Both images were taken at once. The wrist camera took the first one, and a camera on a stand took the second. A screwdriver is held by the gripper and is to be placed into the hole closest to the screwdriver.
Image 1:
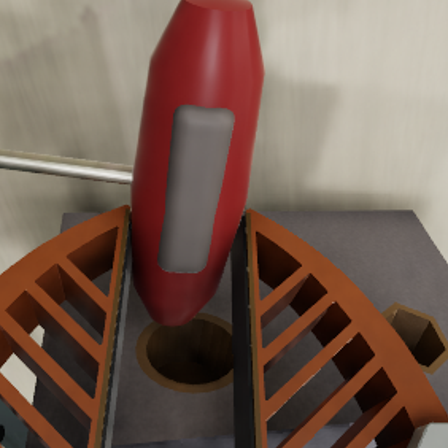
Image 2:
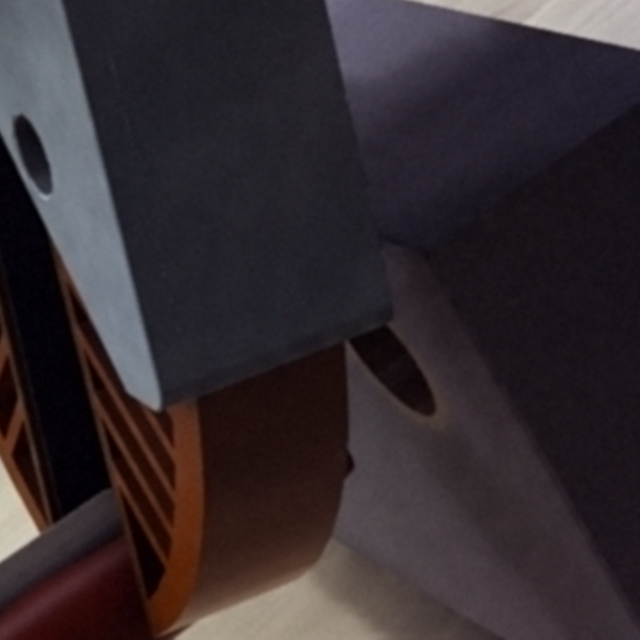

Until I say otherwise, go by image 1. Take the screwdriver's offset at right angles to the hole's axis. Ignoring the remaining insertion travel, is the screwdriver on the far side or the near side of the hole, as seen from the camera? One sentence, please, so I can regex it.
It is on the far side.
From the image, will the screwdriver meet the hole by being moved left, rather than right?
No
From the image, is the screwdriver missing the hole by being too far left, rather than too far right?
Yes
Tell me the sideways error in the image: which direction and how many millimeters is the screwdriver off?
Left, 6.9 mm
